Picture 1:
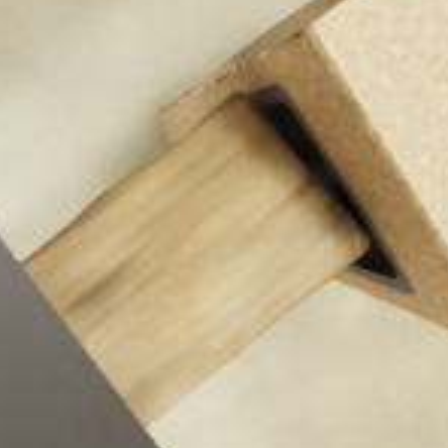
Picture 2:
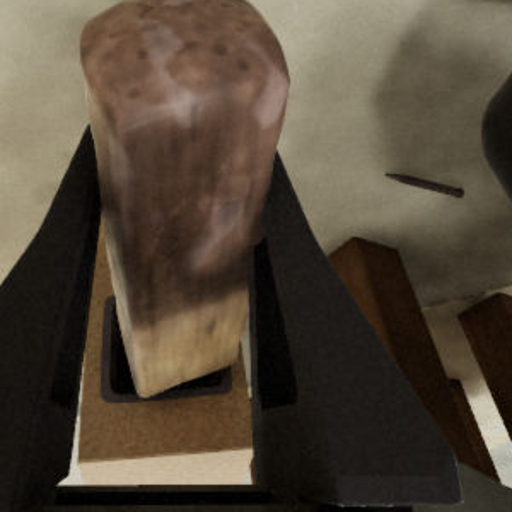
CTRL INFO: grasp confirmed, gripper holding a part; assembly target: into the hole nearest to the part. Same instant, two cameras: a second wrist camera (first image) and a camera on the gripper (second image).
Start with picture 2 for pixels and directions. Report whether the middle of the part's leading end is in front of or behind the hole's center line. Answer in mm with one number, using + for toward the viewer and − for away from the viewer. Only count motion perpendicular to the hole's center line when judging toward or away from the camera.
0

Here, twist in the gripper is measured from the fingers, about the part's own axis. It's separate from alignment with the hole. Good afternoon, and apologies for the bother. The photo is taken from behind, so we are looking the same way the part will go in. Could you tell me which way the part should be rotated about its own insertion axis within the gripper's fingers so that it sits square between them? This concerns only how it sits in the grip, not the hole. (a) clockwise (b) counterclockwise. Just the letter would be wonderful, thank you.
a

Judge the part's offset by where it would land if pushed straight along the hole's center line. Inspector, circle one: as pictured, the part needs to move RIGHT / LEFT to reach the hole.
Left

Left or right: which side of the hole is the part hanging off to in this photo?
right

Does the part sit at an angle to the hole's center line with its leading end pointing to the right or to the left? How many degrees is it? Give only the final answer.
1° right

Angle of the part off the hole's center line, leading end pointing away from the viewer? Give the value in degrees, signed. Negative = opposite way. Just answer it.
+3

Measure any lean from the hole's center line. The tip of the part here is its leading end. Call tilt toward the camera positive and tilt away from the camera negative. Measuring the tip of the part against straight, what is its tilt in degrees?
-3°

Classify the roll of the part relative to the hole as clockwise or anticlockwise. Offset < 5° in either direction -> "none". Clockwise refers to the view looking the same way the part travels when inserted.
Anticlockwise

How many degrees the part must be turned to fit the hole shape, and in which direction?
15° clockwise
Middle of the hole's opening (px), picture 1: (306, 189)
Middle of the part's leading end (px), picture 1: (287, 180)
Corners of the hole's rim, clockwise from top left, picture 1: (228, 115), (285, 98), (405, 283), (321, 253)
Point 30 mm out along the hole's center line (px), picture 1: (185, 280)
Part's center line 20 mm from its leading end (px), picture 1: (209, 243)
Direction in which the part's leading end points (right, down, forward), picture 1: [0.78, -0.62, 0.05]
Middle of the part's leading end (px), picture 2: (176, 339)
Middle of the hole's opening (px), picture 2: (165, 342)
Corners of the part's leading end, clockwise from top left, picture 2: (116, 316), (208, 285), (238, 364), (139, 401)
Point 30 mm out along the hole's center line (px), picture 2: (166, 302)
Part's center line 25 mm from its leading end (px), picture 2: (176, 310)
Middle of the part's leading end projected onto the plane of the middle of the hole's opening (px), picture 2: (175, 342)
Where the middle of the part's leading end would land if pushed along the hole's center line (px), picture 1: (296, 174)
